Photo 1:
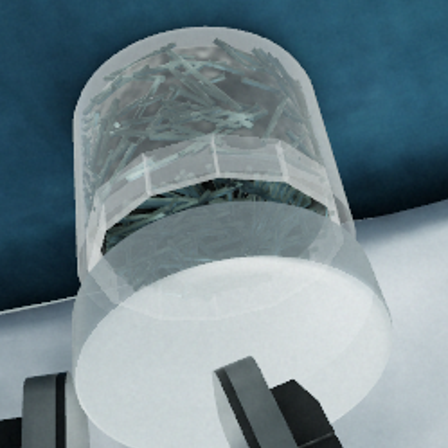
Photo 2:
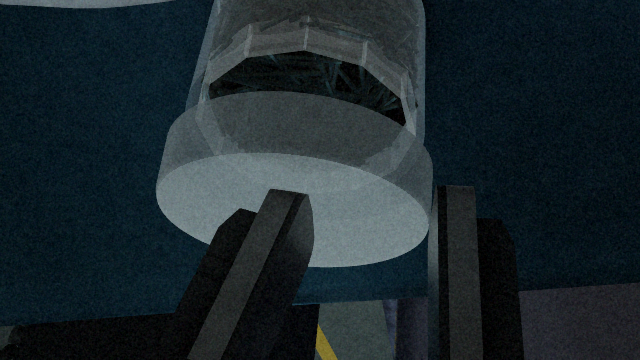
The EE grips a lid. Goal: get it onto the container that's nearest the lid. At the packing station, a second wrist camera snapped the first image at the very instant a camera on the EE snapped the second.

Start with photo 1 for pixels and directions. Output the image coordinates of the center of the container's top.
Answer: (218, 255)

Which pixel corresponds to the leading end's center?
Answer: (226, 315)

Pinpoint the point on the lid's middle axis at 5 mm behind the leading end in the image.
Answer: (231, 337)

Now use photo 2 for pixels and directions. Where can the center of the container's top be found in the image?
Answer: (304, 128)

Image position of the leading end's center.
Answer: (299, 165)

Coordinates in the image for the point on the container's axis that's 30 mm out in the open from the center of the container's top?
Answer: (288, 246)

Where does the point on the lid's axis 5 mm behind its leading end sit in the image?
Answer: (296, 187)

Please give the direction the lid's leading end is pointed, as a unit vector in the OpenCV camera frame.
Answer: [0.10, -0.89, 0.45]

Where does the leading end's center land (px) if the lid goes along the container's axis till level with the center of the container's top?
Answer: (305, 122)

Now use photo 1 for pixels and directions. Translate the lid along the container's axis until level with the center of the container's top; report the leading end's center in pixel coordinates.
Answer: (217, 260)

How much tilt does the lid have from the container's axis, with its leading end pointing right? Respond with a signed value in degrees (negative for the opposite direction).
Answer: -1.7

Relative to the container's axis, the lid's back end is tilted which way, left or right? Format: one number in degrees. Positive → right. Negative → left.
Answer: 1.7

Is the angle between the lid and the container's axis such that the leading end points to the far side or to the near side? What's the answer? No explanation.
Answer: far side

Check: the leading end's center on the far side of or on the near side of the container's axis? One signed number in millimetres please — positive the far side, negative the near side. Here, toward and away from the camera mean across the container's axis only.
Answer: 1.9

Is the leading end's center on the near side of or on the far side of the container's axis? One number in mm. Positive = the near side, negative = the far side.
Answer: -1.9

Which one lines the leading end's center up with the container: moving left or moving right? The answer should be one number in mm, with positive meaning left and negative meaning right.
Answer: -0.2

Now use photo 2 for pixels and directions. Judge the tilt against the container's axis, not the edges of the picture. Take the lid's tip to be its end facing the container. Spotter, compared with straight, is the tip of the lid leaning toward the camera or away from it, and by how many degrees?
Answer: Toward the camera, 10.5°

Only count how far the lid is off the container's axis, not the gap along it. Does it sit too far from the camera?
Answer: No.

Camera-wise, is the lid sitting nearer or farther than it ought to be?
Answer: nearer
